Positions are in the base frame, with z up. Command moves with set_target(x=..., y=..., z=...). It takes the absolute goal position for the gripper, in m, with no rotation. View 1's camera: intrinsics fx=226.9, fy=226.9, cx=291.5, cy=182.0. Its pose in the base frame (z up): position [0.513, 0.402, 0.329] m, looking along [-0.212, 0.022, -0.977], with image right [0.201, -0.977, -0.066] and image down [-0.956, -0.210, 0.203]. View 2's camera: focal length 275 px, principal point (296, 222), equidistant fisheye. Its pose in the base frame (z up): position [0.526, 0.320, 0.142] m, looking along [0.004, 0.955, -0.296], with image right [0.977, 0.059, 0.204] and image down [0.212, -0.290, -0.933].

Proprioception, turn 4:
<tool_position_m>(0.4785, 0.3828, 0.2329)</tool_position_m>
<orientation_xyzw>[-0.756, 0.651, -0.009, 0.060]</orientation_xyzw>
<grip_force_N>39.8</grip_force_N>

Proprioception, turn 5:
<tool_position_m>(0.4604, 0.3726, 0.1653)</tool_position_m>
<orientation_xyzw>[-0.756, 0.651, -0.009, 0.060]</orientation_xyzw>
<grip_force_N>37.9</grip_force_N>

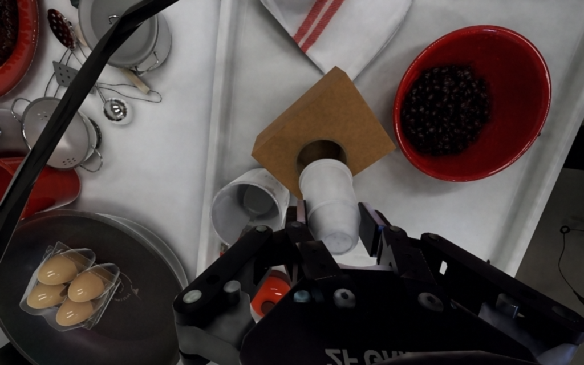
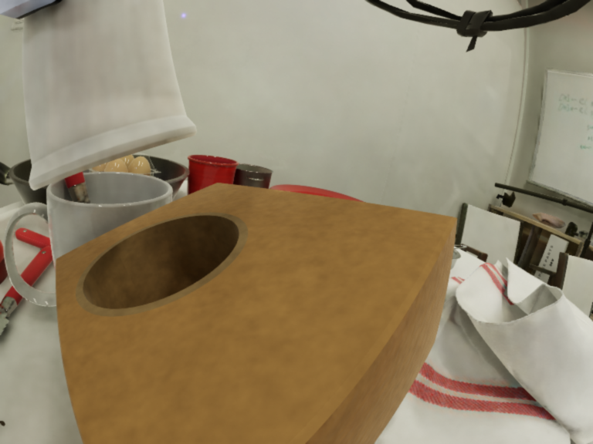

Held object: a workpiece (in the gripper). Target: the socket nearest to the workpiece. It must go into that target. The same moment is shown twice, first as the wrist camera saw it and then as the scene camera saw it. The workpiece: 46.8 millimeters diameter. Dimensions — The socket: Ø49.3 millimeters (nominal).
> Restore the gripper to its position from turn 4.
set_target(x=0.4785, y=0.3828, z=0.2329)
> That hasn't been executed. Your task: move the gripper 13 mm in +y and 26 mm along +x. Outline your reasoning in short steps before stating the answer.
Now at (0.4604, 0.3726, 0.1653)
Move by (0.0260, 0.0130, 0.0000)
x: 0.4604 + 0.0260 = 0.4864
y: 0.3726 + 0.0130 = 0.3856
z: 0.1653 + 0.0000 = 0.1653
Answer: set_target(x=0.4864, y=0.3856, z=0.1653)
